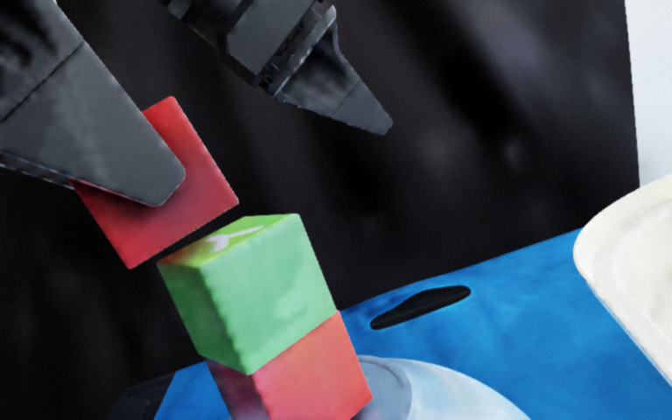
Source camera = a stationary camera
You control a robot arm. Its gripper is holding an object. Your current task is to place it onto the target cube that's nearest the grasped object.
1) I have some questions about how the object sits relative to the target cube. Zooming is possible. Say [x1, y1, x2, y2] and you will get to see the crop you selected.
[60, 0, 460, 400]
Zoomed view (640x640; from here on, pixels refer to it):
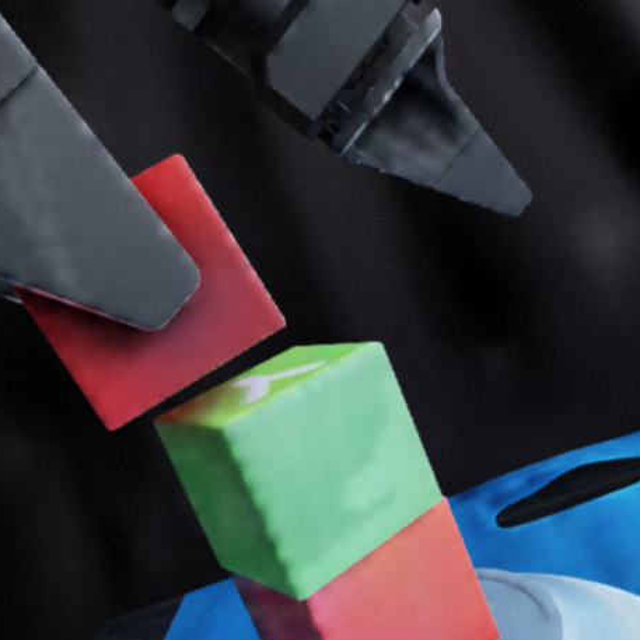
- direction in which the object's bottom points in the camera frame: [0.51, 0.85, 0.13]
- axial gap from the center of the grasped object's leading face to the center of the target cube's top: 4.5 mm
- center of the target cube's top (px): (264, 380)
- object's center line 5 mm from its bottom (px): (186, 347)
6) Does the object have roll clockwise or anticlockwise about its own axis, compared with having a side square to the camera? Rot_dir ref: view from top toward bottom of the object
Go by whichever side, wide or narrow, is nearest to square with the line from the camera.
clockwise
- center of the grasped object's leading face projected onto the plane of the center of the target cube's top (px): (214, 398)
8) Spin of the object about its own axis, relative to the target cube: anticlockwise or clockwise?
clockwise
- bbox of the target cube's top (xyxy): [149, 339, 383, 427]
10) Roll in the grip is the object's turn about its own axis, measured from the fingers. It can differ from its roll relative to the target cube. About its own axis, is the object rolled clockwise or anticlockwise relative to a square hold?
clockwise
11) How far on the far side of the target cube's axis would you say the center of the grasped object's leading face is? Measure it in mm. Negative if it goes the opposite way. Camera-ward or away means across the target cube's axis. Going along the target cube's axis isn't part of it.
3.1
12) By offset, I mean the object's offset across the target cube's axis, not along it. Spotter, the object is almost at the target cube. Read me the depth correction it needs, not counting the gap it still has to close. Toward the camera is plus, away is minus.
+3.1 mm
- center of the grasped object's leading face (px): (203, 373)
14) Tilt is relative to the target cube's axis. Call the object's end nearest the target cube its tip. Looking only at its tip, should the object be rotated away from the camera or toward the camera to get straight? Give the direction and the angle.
Away from the camera, 7.7°
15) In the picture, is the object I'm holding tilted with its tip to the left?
No
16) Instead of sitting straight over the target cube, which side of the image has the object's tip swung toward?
Right
